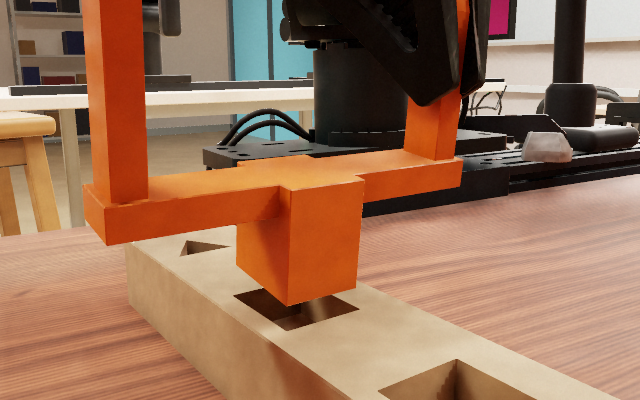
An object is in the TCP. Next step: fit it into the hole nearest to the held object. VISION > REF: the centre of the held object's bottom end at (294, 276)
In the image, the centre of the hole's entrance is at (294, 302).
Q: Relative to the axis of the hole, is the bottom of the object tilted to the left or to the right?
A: left
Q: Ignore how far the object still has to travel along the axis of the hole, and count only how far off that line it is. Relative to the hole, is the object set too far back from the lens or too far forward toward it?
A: Too far back from the lens, 1.6 mm.
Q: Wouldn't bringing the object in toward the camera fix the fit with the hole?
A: Yes
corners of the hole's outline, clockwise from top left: (232, 295), (300, 278), (360, 309), (286, 331)
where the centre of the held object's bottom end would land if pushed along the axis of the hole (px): (294, 299)
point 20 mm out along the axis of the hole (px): (293, 232)
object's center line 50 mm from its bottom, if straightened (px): (291, 92)
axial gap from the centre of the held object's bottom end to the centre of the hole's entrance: 6.8 mm
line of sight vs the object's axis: 65°
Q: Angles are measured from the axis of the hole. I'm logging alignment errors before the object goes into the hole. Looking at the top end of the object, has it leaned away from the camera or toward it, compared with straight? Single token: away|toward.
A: toward
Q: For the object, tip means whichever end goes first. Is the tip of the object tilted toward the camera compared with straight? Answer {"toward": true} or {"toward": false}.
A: {"toward": false}
